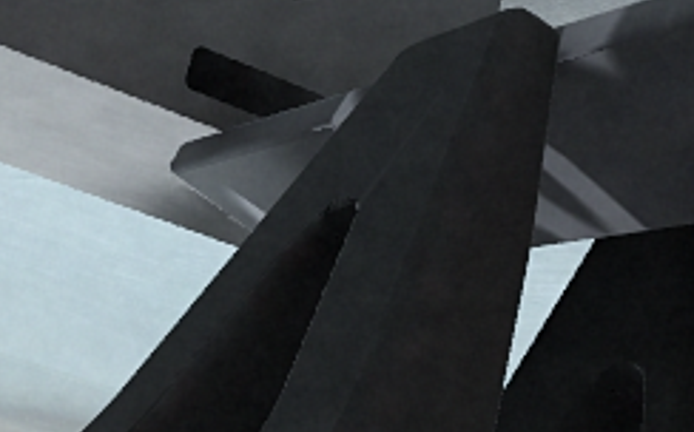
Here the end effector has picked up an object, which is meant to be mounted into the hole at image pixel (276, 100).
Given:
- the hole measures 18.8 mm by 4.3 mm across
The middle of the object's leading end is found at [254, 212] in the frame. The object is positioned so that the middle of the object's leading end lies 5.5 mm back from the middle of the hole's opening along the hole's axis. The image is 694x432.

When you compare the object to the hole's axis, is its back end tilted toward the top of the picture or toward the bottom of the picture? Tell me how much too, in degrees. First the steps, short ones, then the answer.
Leading end at [254, 212]
50 mm back along its center line: [583, 137]
If it were straight, that would be at [588, 146]
The difference has a component of 9.9 px toward the top of the picture
At about 15.07 px/mm, that's 9.9 / 15.07 = 0.7 mm
Its back end leans asin(0.7 / 50) = 1° that way, so its leading end points toward the bottom of the picture
Final answer: up, 1°
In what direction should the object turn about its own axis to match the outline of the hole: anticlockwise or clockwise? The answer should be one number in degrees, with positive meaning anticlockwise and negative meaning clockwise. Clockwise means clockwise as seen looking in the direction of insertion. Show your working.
Across its leading end, its midline runs from [175, 154] to [329, 267]
Matched to the hole, that would run from [165, 179] to [339, 243]
So it's rolled about 16° clockwise
Final answer: 16
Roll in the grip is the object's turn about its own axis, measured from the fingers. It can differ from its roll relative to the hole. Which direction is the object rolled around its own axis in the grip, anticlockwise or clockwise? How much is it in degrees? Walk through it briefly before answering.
Across its leading end, its midline runs from [175, 154] to [329, 267]
Square in the fingers, that would run from [170, 164] to [334, 258]
So it's rolled about 6° clockwise
Final answer: clockwise, 6°
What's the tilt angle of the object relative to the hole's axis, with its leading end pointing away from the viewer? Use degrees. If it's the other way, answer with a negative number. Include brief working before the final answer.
If it were straight, the object would be seen about 27° from end-on
It's seen about 27° from end-on
Its back end leans 27 - 27 = 0°
Final answer: 0
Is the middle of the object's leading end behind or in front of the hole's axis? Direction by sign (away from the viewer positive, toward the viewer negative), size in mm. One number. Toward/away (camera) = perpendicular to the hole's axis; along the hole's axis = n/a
-8.0
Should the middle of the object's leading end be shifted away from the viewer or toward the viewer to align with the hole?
away
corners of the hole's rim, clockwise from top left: [195, 43], [366, 113], [355, 155], [183, 86]
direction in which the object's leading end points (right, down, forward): [-0.46, 0.08, 0.88]
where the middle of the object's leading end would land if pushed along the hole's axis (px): [227, 217]
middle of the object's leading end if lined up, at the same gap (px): [304, 91]
